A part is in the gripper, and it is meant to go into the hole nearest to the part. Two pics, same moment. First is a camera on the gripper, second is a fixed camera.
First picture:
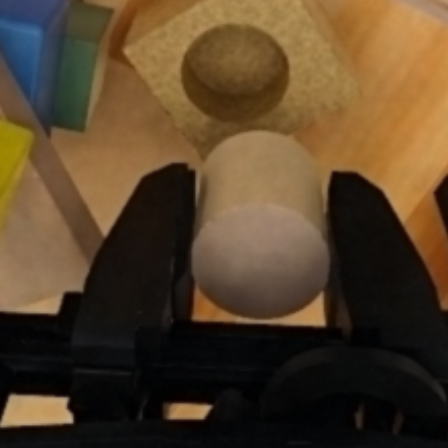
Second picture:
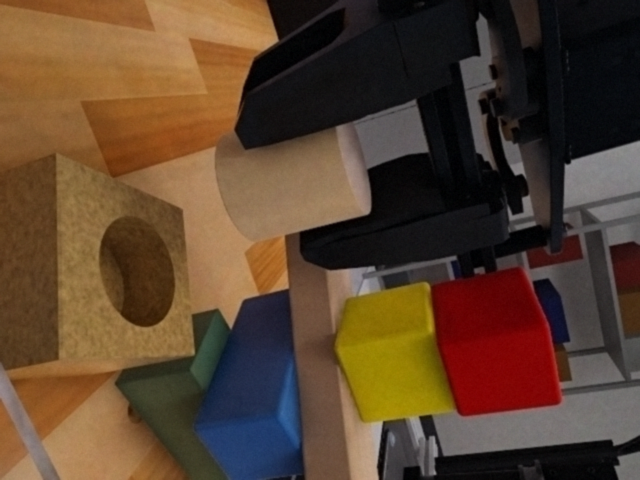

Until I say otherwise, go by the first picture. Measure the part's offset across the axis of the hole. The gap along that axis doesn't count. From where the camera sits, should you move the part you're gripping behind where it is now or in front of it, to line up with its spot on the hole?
In front

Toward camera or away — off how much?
13.8 mm away from the camera.

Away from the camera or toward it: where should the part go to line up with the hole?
Toward it

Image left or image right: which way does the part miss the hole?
Image right
